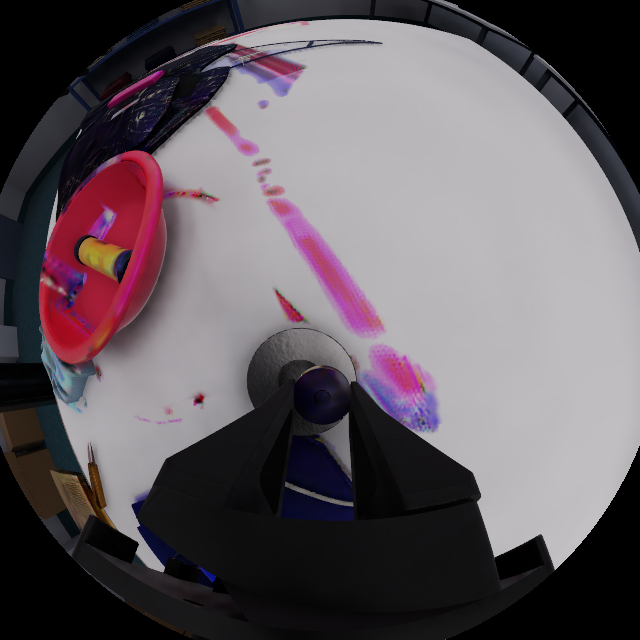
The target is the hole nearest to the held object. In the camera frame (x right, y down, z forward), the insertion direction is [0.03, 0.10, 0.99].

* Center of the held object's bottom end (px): (322, 391)
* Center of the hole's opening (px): (300, 384)
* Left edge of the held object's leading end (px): (295, 391)
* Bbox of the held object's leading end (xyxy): [295, 364, 350, 417]
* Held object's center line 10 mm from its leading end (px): (322, 397)
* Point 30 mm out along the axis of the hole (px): (292, 395)
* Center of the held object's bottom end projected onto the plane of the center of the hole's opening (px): (323, 386)
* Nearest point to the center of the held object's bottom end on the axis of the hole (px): (297, 389)

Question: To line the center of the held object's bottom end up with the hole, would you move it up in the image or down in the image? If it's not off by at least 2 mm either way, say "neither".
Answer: neither

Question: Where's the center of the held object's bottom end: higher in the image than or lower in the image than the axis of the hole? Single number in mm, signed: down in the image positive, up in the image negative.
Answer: 1

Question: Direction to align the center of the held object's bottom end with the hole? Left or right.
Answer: Left
